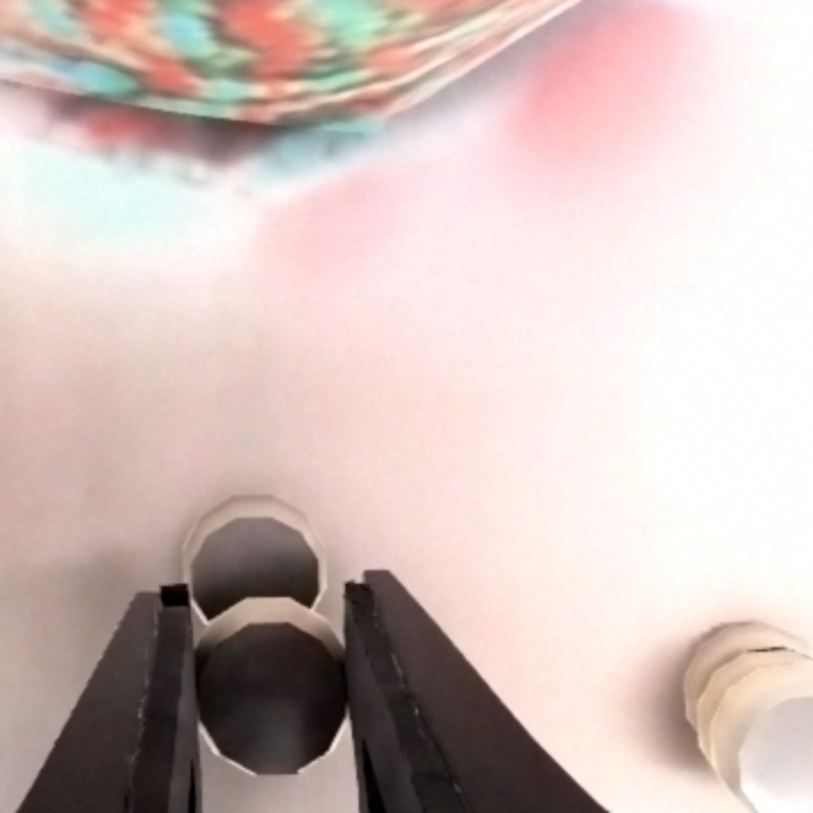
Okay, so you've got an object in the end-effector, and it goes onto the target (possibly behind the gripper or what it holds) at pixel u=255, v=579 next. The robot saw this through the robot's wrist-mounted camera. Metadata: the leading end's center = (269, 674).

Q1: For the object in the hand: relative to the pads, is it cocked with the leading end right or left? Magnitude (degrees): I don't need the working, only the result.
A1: 0°
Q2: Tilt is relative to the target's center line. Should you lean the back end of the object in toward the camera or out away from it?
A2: away
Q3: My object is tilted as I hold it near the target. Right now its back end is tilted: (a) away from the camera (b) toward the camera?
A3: b
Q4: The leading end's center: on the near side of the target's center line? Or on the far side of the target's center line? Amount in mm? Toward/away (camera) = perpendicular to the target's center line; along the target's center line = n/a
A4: 5.4 mm to the far side
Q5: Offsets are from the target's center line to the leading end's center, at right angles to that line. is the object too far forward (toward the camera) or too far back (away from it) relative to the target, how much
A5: too far back, 5.4 mm
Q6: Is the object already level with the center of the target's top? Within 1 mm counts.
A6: No
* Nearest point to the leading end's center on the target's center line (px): (260, 624)
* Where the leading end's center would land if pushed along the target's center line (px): (263, 625)
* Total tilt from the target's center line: 8°
